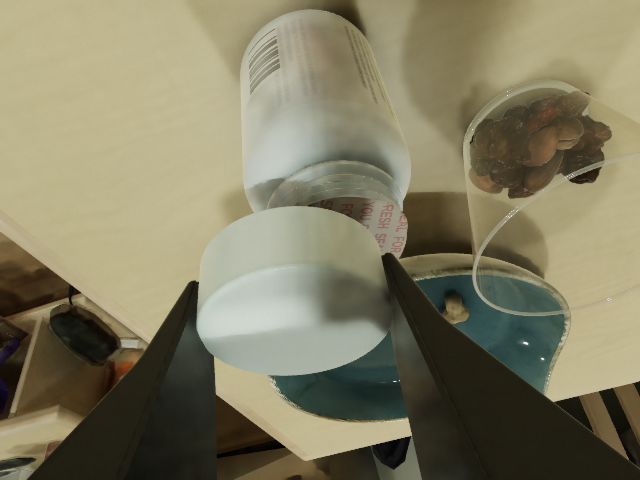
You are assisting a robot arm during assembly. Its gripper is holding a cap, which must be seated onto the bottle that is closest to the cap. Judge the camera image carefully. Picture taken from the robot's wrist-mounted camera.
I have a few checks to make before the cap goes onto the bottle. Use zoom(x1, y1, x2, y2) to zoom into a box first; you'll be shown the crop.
zoom(70, 90, 440, 460)
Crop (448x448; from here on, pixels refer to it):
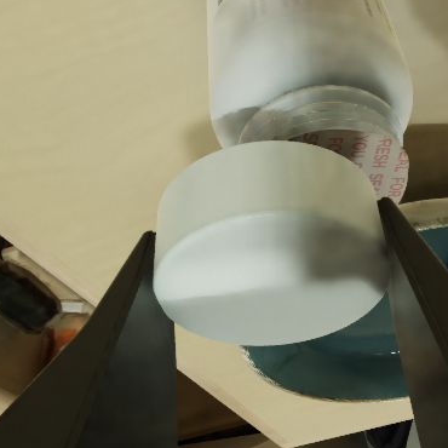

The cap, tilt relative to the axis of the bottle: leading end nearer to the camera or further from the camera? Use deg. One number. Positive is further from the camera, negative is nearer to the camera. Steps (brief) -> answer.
If it were straight, the cap would be seen about 52° from end-on
It's seen about 51° from end-on
Its tail end leans 52 - 51 = 1° nearer to the camera, so its leading end points further from the camera
So: 1

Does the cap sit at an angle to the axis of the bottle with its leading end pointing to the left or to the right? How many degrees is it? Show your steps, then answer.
Leading end at (269, 218)
10 mm back along its center line: (272, 258)
If it were straight, that would be at (273, 259)
The difference has a component of 1.1 px to the left
At about 5.19 px/mm, that's 1.1 / 5.19 = 0.2 mm
Its tail end leans asin(0.2 / 10) = 1° that way, so its leading end points to the right
So: right, 1°

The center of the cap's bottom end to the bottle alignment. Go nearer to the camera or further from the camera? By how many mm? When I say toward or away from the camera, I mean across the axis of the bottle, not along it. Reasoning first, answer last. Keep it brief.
Leading end at (269, 218), bottle at (329, 191)
Gap along the axis ≈ 9.4 mm
Pushed straight on, it lands at (265, 183)
Its miss has a component of 16.9 px nearer to the camera
Scale that way ≈ 2.96 px/mm
Offset = 16.9 / 2.96 = 5.7 mm
So: further, 5.7 mm

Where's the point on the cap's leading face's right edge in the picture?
(377, 204)

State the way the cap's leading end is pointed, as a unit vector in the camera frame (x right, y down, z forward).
[-0.10, -0.73, 0.67]

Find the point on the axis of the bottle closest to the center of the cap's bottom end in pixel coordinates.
(336, 225)
